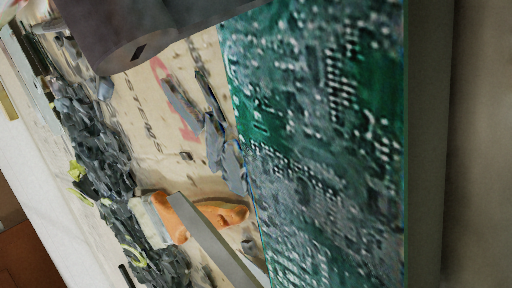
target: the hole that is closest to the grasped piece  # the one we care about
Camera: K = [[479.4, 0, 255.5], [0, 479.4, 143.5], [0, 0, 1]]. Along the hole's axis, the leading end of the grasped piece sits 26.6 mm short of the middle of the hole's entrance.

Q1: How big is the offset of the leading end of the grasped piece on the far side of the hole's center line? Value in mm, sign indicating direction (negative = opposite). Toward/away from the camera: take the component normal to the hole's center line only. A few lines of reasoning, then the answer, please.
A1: Leading end at [172, 194], hole at [137, 53]
Gap along the axis ≈ 26.6 mm
Pushed straight in, it lands at [107, 79]
Its miss has a component of 9.7 px to the far side
Scale that way ≈ 1.31 px/mm
Offset = 9.7 / 1.31 = 7.4 mm
Answer: 7.4
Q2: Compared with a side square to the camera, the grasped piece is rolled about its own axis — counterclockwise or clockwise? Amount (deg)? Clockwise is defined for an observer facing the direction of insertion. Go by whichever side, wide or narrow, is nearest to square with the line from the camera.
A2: Clockwise, 32°
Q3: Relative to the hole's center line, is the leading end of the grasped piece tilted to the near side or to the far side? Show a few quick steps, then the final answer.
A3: If it were straight, the grasped piece would be seen about 91° from end-on
It's seen about 99° from end-on
Its back end leans 99 - 91 = 8° to the far side, so its leading end points to the near side
Answer: Near side
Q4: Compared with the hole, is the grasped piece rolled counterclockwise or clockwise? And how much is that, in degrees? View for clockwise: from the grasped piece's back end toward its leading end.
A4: Clockwise, 16°
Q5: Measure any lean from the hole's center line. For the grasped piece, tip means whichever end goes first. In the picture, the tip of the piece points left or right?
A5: left
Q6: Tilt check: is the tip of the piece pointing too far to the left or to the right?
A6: left
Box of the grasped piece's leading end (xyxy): [165, 190, 180, 198]
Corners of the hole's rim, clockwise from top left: [137, 47], [147, 43], [138, 58], [129, 62]
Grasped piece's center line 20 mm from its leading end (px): [232, 267]
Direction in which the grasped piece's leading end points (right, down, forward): [-0.60, -0.78, -0.17]
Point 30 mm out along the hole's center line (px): [216, 190]
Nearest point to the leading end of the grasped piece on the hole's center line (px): [207, 175]
